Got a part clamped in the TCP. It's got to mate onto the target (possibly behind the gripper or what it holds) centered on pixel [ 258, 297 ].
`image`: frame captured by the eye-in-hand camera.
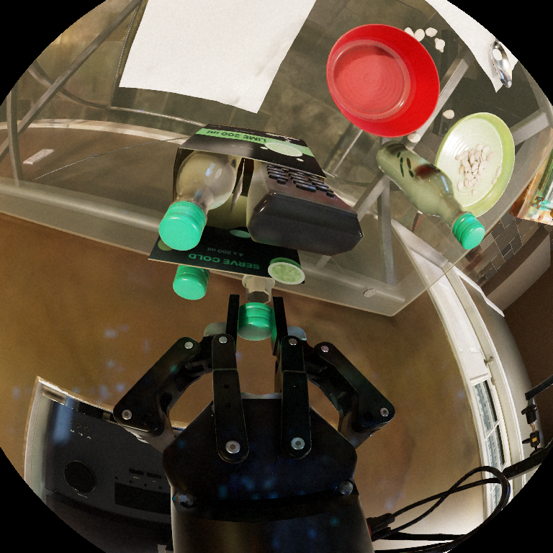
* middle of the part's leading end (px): (254,312)
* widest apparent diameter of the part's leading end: 36 px
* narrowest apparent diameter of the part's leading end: 20 px
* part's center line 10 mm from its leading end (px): (254,324)
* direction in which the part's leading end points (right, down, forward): [-0.06, -0.73, 0.68]
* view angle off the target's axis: 54 degrees
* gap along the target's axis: 13.6 mm
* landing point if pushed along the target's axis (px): (255,296)
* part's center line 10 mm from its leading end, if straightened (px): (254,324)
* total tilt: 2 degrees
